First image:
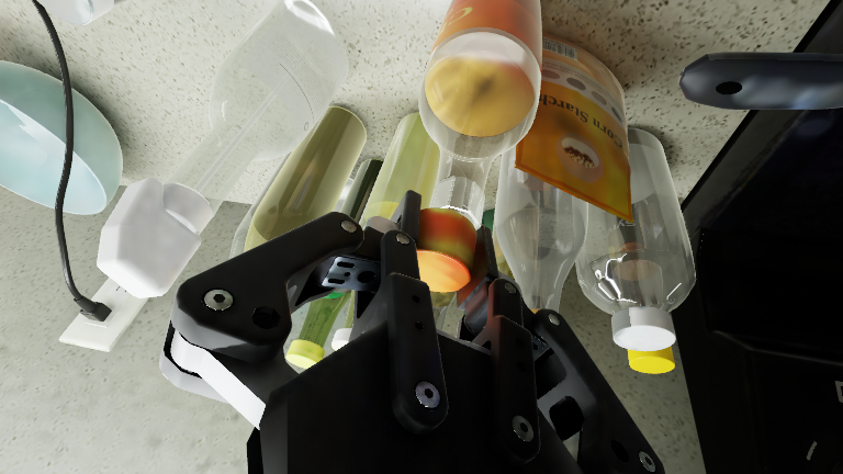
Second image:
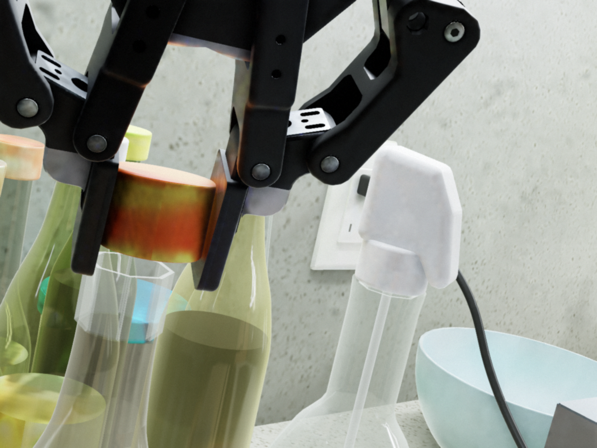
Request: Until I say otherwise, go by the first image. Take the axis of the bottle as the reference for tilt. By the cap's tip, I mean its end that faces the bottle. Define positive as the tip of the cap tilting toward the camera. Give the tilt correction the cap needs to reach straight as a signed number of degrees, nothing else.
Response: -2.2
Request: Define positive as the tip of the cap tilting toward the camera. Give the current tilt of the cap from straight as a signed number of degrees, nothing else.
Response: 2.2
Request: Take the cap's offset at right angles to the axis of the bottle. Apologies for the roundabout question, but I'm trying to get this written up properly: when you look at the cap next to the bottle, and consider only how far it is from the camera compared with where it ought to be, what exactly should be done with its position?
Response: Move it farther from the camera
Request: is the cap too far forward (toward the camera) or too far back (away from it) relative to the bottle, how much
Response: too far forward, 2 mm
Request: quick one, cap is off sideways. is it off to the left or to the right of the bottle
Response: to the left
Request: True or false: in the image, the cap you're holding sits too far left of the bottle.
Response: True
